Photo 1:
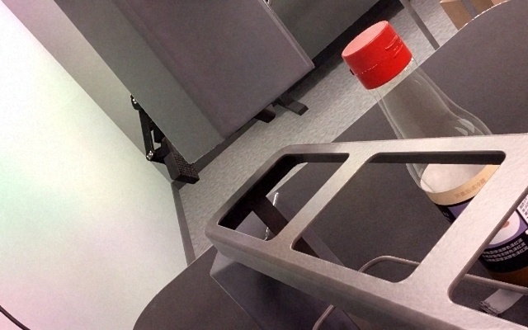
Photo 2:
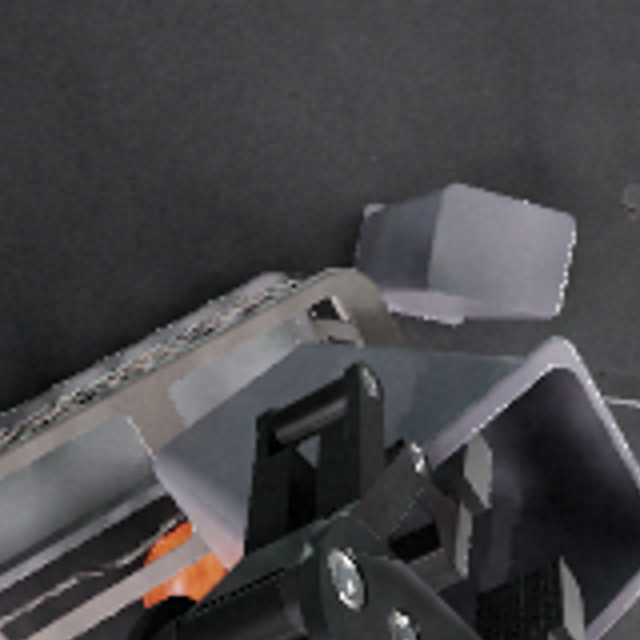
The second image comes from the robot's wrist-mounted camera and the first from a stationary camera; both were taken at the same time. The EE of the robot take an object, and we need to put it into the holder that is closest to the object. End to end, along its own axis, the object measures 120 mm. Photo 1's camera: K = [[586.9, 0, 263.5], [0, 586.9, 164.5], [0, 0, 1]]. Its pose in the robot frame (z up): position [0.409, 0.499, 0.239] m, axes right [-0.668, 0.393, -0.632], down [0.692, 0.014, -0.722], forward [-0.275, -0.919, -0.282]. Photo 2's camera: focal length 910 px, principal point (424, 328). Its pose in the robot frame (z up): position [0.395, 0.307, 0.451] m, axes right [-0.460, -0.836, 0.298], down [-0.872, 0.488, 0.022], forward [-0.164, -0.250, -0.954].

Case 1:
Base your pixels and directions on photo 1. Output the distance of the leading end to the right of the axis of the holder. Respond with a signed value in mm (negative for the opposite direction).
9.9

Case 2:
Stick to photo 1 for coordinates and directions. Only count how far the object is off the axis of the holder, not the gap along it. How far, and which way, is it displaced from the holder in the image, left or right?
9.9 mm right

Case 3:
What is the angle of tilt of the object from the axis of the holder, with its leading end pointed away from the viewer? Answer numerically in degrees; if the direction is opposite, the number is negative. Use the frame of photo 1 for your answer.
-11

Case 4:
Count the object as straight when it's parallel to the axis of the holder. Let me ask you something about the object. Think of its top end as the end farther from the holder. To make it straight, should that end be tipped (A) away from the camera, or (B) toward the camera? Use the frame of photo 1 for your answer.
B

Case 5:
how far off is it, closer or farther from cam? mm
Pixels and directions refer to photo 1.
closer, 10.9 mm

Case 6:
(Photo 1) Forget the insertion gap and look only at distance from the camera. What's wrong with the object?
Too close to the camera.

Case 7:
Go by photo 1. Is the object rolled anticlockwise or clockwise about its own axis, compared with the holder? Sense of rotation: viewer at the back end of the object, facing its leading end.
Anticlockwise
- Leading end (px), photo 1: (248, 119)
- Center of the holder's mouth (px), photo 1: (277, 192)
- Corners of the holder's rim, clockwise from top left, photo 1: (282, 153), (353, 153), (271, 243), (214, 224)
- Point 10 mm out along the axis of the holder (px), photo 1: (262, 174)
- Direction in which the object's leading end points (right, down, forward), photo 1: [0.62, 0.78, 0.10]
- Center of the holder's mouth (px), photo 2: (287, 400)
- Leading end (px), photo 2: (274, 454)
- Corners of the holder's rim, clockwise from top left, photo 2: (163, 387), (336, 291), (401, 411), (236, 511)
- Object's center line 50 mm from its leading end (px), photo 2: (344, 485)
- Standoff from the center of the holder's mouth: 33.1 mm
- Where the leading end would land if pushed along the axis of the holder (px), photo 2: (259, 438)
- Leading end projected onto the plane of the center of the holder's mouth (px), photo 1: (302, 182)
